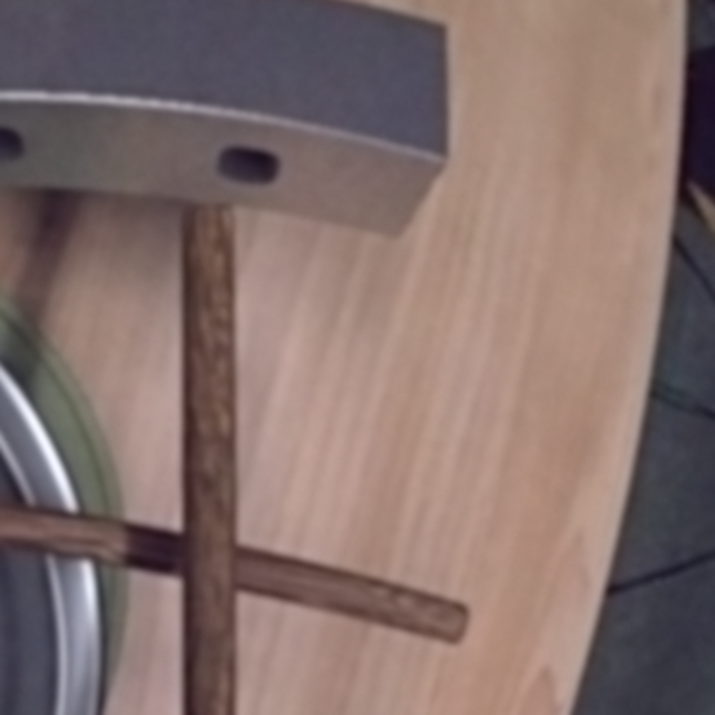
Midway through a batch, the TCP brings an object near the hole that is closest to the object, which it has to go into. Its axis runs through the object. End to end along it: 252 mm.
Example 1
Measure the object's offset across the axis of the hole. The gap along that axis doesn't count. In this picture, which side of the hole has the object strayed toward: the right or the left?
It has strayed toward the left.
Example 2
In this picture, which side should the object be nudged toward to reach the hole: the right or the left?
It should be nudged toward the right.
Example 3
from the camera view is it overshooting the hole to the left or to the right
to the left
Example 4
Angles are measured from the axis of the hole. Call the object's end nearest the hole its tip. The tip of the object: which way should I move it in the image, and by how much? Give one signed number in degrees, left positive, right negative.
-7°
